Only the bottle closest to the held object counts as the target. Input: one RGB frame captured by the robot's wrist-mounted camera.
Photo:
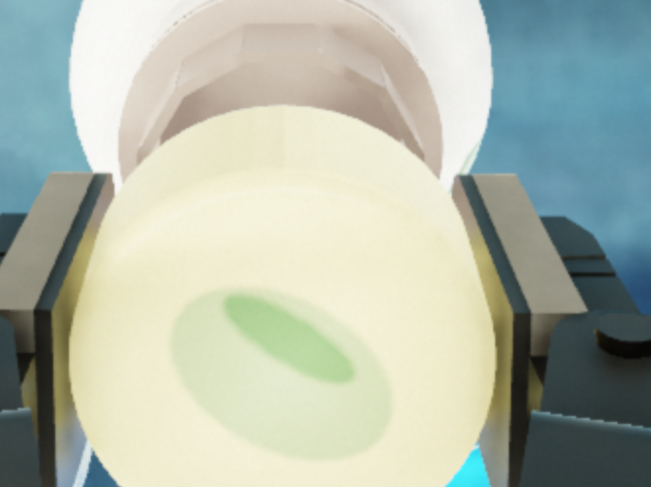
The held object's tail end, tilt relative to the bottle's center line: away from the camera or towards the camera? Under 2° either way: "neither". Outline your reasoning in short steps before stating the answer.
Leading end at (282, 278)
10 mm back along its center line: (282, 329)
If it were straight, that would be at (282, 320)
The difference has a component of 8.5 px away from the camera
At about 9.59 px/mm, that's 8.5 / 9.59 = 0.9 mm
Its tail end leans asin(0.9 / 10) = 5° that way, so its leading end points towards the camera
Answer: Away
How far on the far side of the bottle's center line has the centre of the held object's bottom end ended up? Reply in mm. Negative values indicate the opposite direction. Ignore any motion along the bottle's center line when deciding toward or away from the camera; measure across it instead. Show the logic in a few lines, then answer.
Leading end at (282, 278), bottle at (281, 190)
Gap along the axis ≈ 15.1 mm
Pushed straight on, it lands at (282, 224)
Its miss has a component of 34.0 px away from the camera
Scale that way ≈ 8.17 px/mm
Offset = 34.0 / 8.17 = 4.2 mm
Answer: 4.2
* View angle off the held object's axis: 29°
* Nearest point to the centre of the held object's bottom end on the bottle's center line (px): (280, 240)
